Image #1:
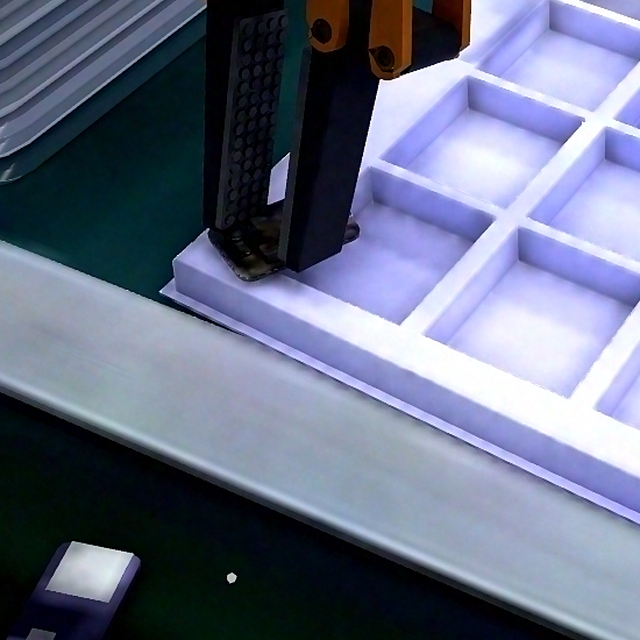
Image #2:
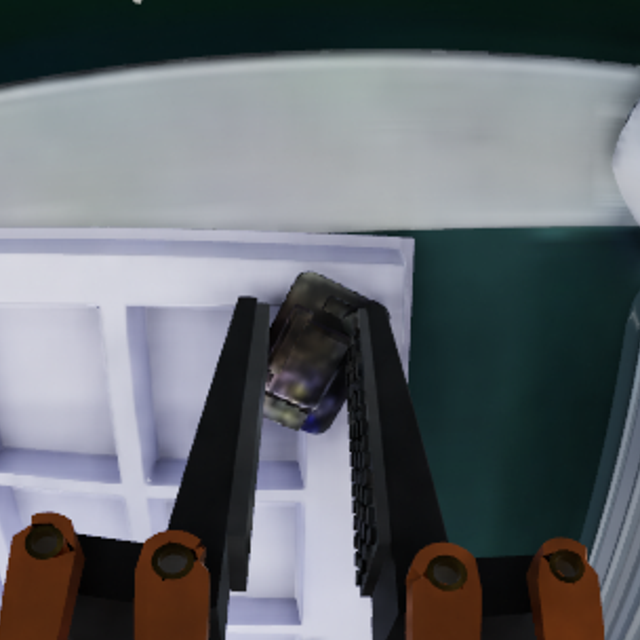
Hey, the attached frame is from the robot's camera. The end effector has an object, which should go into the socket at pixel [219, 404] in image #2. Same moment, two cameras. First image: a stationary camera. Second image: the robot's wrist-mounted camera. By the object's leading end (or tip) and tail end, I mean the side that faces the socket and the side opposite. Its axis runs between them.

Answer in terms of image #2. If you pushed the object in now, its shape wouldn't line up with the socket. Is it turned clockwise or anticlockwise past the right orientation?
It's turned clockwise past it.
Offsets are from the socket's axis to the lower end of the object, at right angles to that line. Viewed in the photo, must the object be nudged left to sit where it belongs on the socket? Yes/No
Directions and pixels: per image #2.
Yes
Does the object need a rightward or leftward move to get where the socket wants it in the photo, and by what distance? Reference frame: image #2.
Leftward, 23 mm
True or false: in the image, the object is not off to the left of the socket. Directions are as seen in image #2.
True
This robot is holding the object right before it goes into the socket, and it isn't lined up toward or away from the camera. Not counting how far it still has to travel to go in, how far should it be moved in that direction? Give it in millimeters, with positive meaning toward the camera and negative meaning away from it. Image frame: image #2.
-17 mm
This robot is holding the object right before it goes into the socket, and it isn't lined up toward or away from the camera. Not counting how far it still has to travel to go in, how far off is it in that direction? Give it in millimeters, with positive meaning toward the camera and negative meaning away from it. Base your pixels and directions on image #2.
+17 mm
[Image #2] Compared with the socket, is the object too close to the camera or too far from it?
Too close
